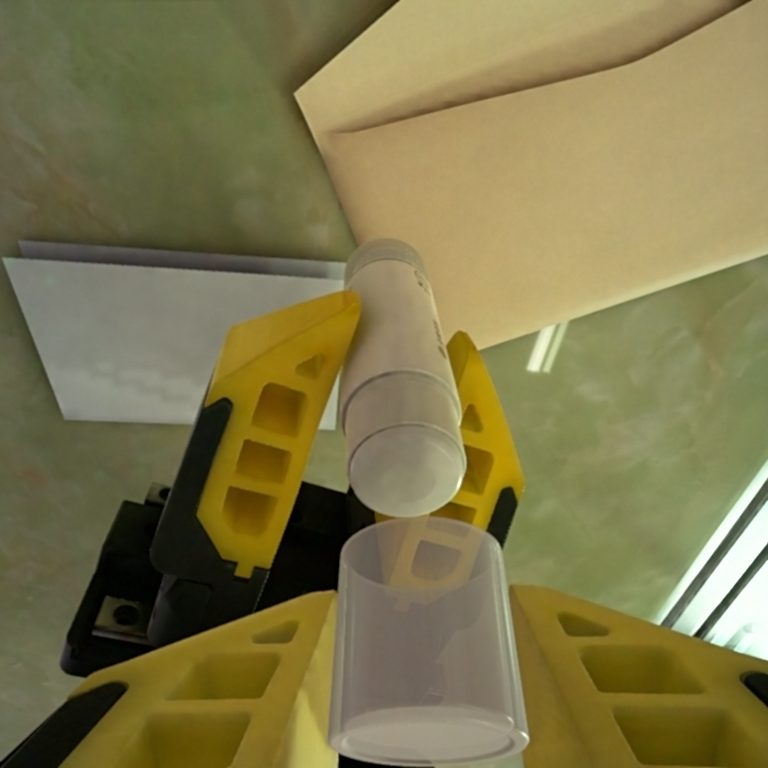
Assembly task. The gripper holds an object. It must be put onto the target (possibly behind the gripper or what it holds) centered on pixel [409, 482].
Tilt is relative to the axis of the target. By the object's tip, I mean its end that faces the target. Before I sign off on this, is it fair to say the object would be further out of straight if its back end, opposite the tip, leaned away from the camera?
Yes
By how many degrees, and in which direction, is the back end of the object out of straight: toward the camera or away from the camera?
12°, away from the camera
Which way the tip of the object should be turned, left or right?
It should be turned to the left.
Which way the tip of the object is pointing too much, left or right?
It points too much to the right.
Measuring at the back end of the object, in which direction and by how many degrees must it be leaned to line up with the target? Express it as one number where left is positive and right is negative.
-6°
